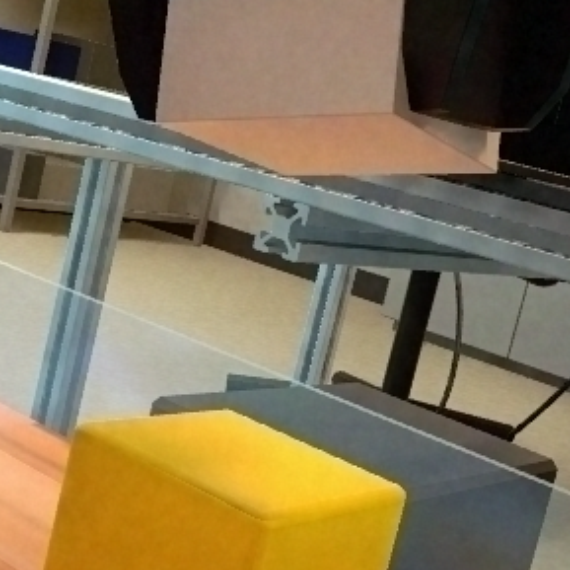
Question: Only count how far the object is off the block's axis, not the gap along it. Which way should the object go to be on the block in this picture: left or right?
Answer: left
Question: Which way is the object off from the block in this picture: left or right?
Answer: right
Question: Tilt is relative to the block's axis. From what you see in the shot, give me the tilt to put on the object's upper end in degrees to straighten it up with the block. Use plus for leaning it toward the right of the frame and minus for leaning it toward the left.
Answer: 8°
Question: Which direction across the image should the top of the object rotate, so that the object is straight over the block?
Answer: Right
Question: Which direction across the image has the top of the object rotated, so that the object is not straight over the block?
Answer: Left
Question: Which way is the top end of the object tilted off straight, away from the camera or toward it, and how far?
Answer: Away from the camera, 13 degrees
